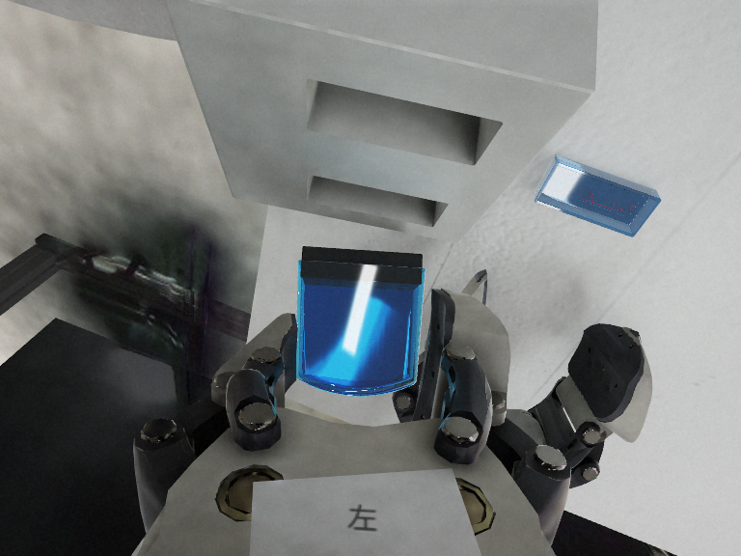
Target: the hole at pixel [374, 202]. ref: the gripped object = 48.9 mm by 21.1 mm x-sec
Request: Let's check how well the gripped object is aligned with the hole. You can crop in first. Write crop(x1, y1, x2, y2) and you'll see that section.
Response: crop(220, 110, 610, 500)
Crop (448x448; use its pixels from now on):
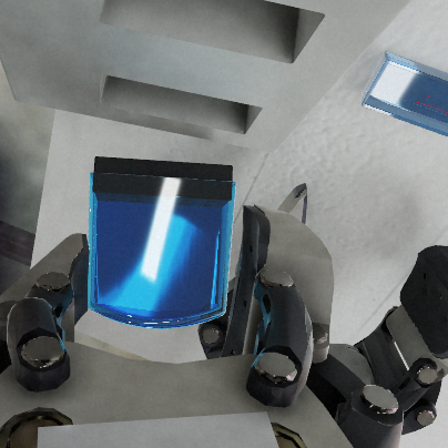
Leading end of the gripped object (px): x=163, y=165
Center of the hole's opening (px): x=177, y=106
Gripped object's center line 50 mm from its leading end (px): x=155, y=310
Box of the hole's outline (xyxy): [99, 73, 263, 134]
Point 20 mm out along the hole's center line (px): x=167, y=164
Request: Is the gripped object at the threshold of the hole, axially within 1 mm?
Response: No
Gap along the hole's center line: 13.2 mm
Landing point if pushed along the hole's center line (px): x=169, y=130
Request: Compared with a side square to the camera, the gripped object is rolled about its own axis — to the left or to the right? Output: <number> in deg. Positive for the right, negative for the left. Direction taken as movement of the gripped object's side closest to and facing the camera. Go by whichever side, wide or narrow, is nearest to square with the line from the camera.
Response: 3
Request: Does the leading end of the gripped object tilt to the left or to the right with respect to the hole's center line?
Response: Left
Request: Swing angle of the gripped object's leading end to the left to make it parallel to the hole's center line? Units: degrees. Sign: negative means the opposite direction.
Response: -7
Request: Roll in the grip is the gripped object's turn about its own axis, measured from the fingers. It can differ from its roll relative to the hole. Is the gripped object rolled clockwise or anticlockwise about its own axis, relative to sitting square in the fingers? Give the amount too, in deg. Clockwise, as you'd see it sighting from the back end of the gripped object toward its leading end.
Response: Clockwise, 2°
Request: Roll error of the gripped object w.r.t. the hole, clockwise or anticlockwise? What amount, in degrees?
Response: Anticlockwise, 2°
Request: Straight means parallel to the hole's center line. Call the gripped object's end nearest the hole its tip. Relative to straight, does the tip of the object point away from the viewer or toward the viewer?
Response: toward
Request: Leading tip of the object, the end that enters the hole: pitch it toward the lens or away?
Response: Away
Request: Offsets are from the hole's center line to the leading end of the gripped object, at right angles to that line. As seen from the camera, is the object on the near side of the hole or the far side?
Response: far
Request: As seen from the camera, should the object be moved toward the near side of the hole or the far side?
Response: near
